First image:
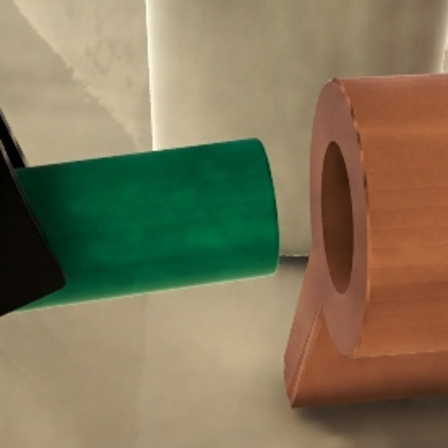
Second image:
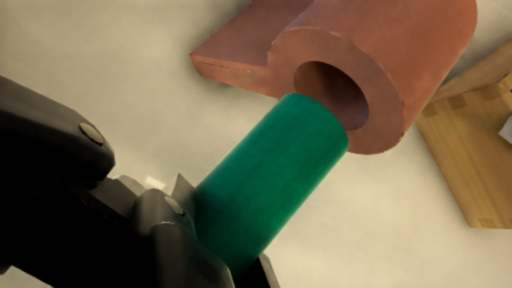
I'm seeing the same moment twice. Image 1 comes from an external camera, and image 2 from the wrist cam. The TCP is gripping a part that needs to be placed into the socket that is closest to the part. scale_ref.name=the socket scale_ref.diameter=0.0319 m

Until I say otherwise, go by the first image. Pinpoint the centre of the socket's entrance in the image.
[336, 217]

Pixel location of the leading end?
[267, 206]

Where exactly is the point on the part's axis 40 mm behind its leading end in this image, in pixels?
[70, 232]

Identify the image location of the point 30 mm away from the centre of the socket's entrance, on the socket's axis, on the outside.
[193, 226]

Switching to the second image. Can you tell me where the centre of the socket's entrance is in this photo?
[329, 97]

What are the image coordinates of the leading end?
[314, 124]

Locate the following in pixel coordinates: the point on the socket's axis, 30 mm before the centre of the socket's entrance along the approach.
[280, 153]

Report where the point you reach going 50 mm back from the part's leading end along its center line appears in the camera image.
[212, 236]

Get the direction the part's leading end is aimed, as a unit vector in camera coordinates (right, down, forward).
[0.65, -0.68, 0.33]

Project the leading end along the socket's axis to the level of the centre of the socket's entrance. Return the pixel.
[338, 96]

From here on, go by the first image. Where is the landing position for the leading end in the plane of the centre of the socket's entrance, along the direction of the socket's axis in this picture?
[338, 201]

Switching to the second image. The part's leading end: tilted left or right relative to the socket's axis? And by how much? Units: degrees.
right, 1.1°

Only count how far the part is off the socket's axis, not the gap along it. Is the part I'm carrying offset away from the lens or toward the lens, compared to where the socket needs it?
It's offset toward the lens.

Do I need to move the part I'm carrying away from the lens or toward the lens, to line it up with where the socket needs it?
I need to move it away from the lens.

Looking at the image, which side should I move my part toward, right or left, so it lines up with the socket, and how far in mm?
Left, 2.2 mm

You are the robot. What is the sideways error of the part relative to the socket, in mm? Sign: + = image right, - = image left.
+2.2 mm

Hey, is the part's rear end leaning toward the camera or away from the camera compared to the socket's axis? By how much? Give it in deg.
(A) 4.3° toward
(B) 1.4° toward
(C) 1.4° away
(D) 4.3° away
D

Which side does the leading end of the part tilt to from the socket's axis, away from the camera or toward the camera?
toward
